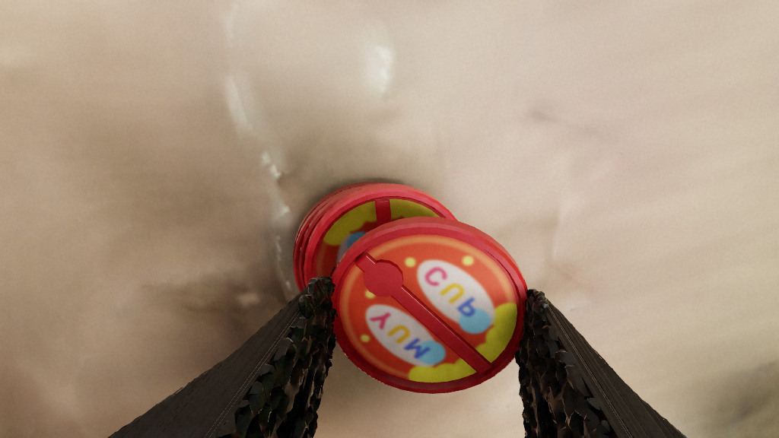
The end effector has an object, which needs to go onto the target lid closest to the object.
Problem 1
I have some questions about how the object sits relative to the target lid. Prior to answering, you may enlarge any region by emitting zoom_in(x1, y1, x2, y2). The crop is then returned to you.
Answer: zoom_in(260, 48, 650, 438)
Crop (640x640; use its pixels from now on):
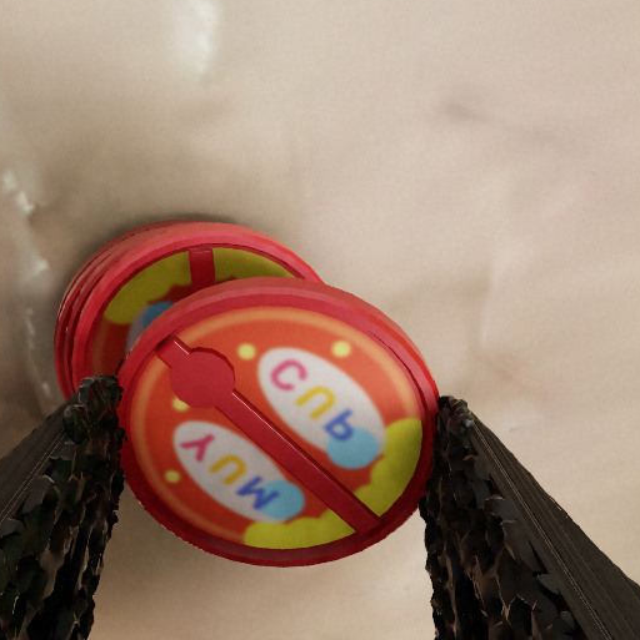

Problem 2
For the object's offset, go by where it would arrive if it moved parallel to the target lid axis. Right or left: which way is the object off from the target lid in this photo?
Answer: It's off to the right.

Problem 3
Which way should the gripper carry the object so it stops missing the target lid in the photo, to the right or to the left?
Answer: It should carry it to the left.

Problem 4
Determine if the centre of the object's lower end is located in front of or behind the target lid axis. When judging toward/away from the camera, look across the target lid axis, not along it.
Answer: behind

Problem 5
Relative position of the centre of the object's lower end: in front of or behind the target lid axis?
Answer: behind
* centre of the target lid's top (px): x=212, y=365
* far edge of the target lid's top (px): x=256, y=473
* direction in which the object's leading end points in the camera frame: [0.11, -0.39, 0.92]
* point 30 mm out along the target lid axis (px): x=244, y=459
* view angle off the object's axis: 35 degrees
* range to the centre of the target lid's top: 12.2 cm
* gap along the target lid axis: 20.1 mm
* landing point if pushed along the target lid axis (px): x=247, y=368
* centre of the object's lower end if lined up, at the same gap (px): x=232, y=422
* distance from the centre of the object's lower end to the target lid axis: 6.5 mm
